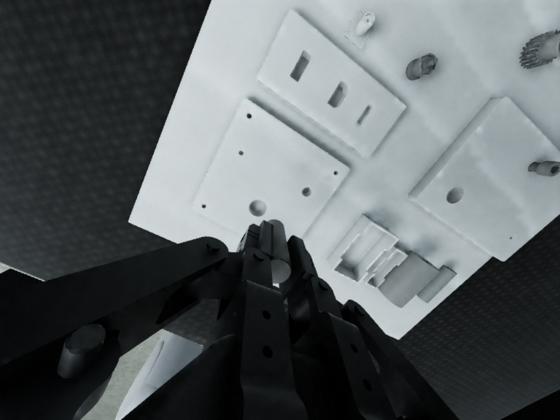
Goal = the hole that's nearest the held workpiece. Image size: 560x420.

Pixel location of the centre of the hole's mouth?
[258, 208]
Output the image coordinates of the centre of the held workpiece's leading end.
[273, 228]
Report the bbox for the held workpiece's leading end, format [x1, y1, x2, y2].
[263, 219, 284, 238]
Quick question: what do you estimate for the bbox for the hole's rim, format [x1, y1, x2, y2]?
[249, 199, 266, 216]
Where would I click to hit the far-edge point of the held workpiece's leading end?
[273, 238]
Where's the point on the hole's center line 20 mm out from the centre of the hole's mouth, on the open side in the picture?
[256, 216]
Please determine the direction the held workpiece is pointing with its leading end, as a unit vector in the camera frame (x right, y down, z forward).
[-0.06, -0.36, 0.93]
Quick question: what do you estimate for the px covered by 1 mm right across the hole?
1.0
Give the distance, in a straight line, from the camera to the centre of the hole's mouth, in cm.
18.7 cm
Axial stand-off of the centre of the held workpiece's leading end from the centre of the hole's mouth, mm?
Can't tell exactly from this far: about 38 to 58 mm. A closer look would help.
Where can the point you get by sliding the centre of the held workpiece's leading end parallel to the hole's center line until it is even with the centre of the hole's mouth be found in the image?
[272, 207]
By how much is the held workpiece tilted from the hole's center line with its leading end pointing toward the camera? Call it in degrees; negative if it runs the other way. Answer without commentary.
0
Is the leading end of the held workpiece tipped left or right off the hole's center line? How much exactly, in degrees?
0°
